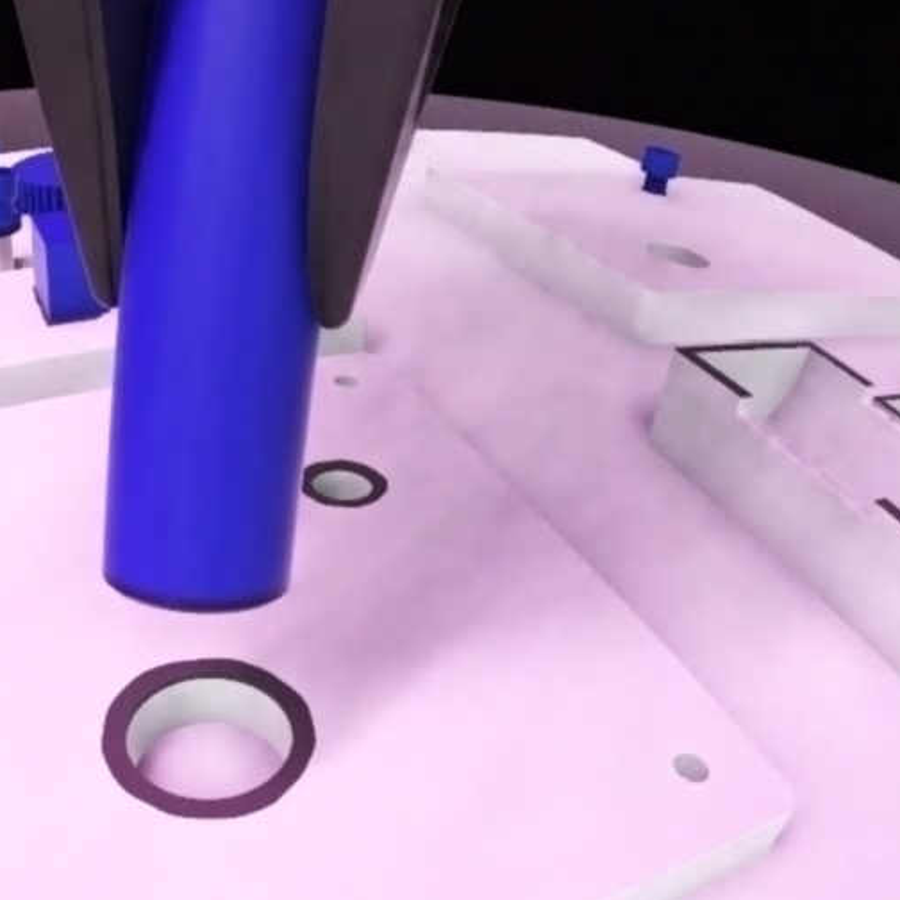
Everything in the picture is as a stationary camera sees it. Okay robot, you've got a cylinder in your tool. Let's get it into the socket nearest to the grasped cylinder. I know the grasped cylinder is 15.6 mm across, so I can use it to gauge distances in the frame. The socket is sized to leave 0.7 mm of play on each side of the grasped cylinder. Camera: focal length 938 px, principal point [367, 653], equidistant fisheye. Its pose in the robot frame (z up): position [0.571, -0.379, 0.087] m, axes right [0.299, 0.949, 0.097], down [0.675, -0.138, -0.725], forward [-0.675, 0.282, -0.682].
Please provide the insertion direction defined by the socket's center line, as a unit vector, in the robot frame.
[0.00, 0.00, -1.00]
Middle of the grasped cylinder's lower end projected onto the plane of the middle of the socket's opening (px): [203, 759]
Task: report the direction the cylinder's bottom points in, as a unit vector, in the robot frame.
[0.32, -0.14, -0.94]
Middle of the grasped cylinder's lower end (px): [196, 581]
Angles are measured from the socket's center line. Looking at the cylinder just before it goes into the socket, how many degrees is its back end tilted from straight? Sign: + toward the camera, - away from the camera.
-20°
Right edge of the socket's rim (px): [293, 729]
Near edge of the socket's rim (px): [212, 799]
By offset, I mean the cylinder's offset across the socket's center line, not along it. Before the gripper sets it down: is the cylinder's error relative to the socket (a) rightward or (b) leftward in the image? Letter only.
b
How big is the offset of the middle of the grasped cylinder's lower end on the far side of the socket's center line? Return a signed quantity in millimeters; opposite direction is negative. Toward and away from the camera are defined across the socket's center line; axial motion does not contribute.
-3.5
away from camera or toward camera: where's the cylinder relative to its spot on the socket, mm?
toward camera, 3.5 mm
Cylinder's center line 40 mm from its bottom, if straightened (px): [198, 76]
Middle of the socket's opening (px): [209, 732]
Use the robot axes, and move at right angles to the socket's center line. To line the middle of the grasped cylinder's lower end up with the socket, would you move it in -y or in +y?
+y
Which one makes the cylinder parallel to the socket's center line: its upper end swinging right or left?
Left
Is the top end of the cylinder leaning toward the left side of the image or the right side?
Right side
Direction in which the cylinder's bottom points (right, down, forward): [-0.13, 0.91, 0.39]
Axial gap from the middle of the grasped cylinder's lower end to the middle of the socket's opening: 22.7 mm
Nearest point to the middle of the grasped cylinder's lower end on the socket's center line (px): [204, 554]
